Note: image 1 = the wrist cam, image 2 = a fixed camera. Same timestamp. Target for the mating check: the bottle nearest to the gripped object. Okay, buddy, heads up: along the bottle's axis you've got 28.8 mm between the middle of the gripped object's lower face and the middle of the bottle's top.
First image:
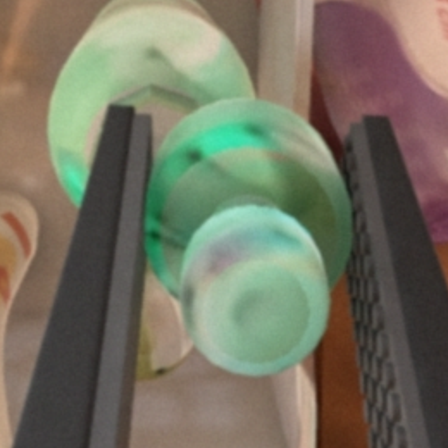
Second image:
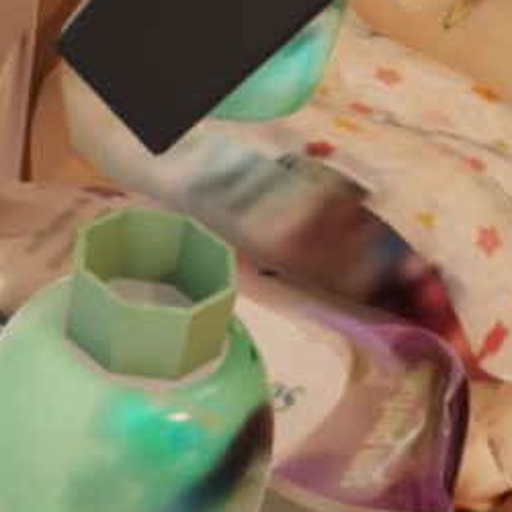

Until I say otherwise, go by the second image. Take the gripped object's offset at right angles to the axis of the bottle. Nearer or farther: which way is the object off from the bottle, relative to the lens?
Farther
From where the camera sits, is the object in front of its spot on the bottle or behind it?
behind
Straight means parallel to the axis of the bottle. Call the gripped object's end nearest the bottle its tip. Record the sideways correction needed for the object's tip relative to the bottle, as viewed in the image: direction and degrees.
Right, 3°
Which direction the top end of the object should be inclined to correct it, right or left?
It should be inclined to the left.
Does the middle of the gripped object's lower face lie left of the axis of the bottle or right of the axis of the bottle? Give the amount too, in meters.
Right, 0.0025 m
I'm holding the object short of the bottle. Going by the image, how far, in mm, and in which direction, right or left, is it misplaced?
2.5 mm, right
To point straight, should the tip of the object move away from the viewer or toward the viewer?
toward
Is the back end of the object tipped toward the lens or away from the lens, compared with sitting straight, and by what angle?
Toward the lens, 5°
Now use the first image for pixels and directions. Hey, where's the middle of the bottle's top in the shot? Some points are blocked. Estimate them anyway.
[154, 162]
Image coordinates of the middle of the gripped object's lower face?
[243, 190]
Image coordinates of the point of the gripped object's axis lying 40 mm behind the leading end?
[255, 304]
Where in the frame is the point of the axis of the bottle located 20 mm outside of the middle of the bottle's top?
[155, 190]
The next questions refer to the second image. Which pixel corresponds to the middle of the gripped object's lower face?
[216, 55]
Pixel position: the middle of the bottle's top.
[157, 257]
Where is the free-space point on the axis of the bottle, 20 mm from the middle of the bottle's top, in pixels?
[178, 153]
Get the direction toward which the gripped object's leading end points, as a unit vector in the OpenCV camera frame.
[-0.22, 0.62, 0.75]
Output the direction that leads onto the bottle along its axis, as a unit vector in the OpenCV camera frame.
[-0.18, 0.70, 0.69]
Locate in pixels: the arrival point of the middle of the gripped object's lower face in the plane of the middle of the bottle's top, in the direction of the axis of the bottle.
[183, 206]
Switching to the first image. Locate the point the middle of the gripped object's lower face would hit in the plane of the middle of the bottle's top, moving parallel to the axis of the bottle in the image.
[228, 150]
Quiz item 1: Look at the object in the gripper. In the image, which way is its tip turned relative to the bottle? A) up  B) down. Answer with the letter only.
A
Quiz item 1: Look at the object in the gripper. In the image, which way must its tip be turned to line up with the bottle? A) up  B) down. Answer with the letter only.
B
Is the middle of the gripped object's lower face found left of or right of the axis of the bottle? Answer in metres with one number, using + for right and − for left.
0.0156
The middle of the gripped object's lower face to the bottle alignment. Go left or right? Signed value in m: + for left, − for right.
0.0156
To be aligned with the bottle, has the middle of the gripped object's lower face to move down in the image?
Yes
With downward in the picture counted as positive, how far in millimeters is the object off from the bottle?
-2.4 mm
